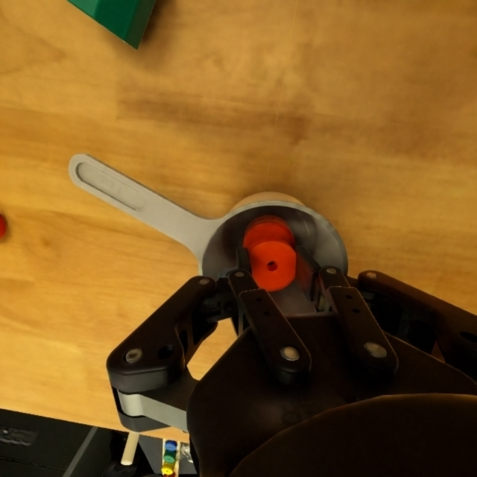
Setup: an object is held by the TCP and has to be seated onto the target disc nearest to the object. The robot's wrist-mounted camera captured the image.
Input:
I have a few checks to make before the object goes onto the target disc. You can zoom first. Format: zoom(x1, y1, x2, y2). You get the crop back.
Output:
zoom(210, 170, 350, 310)
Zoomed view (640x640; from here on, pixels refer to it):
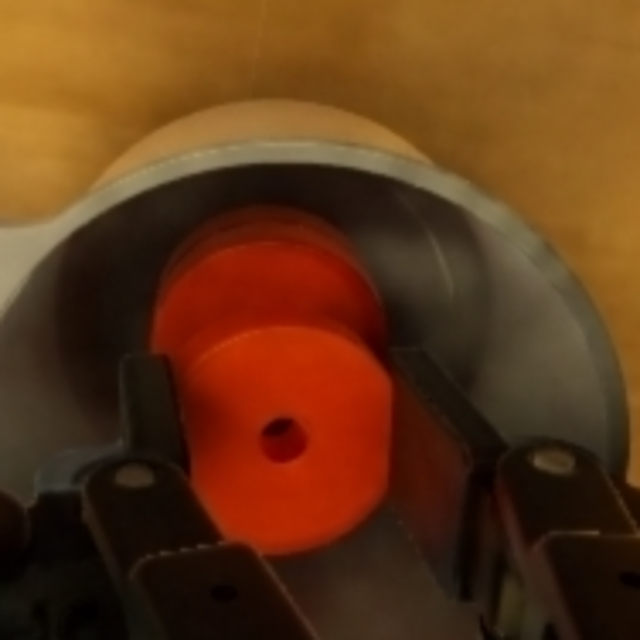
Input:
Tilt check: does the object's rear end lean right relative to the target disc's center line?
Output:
Yes
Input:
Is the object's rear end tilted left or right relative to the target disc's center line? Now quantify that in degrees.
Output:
9 deg right
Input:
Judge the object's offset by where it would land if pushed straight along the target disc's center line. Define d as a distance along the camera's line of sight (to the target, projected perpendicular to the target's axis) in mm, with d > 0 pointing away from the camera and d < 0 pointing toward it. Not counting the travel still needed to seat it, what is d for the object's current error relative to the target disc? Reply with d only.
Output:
9.2
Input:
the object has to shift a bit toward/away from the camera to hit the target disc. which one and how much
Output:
toward, 9.2 mm
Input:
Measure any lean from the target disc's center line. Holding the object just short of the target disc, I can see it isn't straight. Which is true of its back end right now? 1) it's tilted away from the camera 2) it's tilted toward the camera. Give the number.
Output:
2
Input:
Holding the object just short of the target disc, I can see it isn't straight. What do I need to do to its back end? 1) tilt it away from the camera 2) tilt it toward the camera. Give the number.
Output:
1
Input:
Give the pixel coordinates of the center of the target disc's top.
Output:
(268, 352)
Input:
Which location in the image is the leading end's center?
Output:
(269, 417)
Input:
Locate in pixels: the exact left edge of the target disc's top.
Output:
(149, 359)
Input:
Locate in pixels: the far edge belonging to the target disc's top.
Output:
(275, 457)
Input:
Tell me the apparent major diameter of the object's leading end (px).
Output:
239
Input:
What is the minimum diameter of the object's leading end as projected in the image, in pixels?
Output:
217
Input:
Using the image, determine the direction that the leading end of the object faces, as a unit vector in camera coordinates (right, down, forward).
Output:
[-0.05, -0.30, 0.95]
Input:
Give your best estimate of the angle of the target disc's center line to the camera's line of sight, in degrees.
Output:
24
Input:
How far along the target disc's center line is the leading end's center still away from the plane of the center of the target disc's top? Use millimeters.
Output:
4.5 mm
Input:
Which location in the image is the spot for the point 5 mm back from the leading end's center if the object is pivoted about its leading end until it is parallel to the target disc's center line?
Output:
(270, 433)
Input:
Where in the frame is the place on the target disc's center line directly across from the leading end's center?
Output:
(269, 364)
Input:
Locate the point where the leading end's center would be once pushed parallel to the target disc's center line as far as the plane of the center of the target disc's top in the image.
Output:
(269, 405)
